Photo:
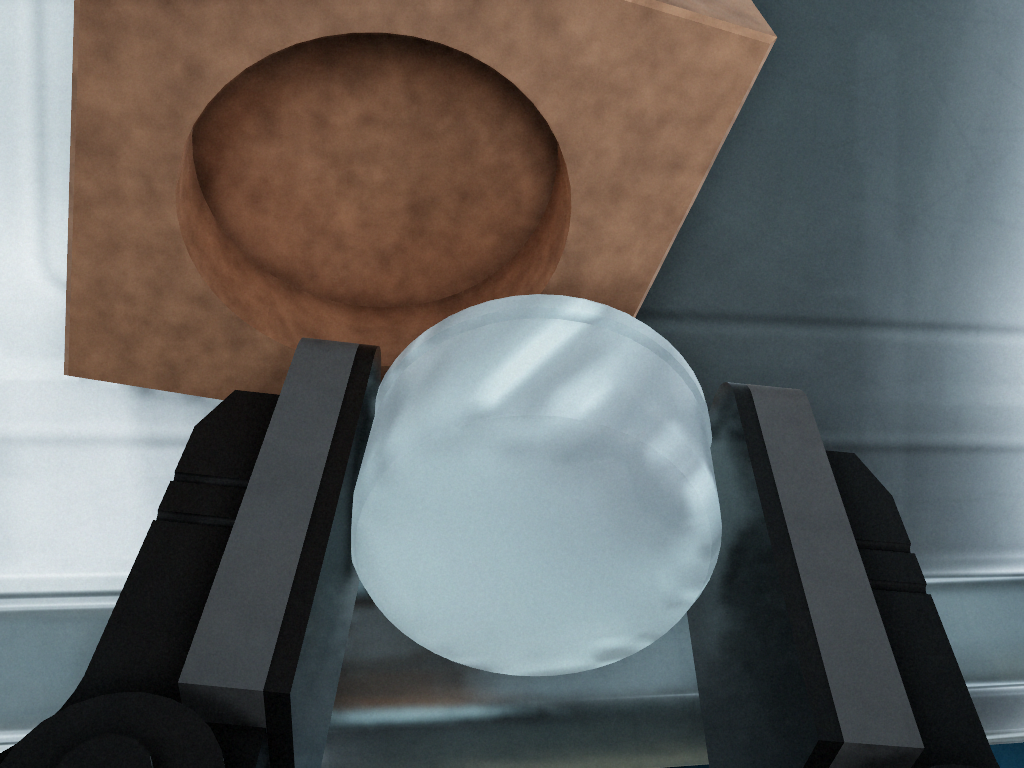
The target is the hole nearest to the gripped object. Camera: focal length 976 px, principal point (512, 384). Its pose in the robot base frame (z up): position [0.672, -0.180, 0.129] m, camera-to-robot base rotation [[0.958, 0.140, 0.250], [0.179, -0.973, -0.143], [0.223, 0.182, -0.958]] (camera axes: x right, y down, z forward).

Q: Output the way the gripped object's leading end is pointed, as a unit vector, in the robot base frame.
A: [0.14, 0.43, -0.89]
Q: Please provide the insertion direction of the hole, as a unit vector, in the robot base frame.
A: [0.00, 0.54, -0.84]
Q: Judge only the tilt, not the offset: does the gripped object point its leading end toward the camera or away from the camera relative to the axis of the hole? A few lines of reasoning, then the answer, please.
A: Leading end at (538, 436)
10 mm back along its center line: (539, 505)
If it were straight, that would be at (551, 516)
The difference has a component of 10.8 px toward the camera
At about 7.29 px/mm, that's 10.8 / 7.29 = 1.5 mm
Its tail end leans asin(1.5 / 10) = 9° that way, so its leading end points away from the camera
Answer: Away
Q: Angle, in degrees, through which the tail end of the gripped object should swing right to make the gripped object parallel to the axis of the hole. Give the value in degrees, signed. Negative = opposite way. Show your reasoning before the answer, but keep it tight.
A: Leading end at (538, 436)
10 mm back along its center line: (539, 505)
If it were straight, that would be at (551, 516)
The difference has a component of 11.8 px left
At about 11.28 px/mm, that's 11.8 / 11.28 = 1.0 mm
Its tail end leans asin(1.0 / 10) = 6° that way, so its leading end points right
Answer: 6
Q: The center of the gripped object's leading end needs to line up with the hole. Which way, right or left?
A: Left
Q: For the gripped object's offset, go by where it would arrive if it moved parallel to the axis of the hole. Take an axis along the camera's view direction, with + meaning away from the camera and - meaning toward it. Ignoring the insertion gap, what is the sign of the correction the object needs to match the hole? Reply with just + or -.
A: -
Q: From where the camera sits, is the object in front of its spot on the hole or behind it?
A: behind
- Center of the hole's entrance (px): (378, 221)
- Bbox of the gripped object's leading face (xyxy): [371, 291, 707, 556]
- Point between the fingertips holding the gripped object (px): (538, 482)
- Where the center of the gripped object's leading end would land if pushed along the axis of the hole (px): (524, 343)
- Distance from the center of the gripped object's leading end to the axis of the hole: 21.4 mm
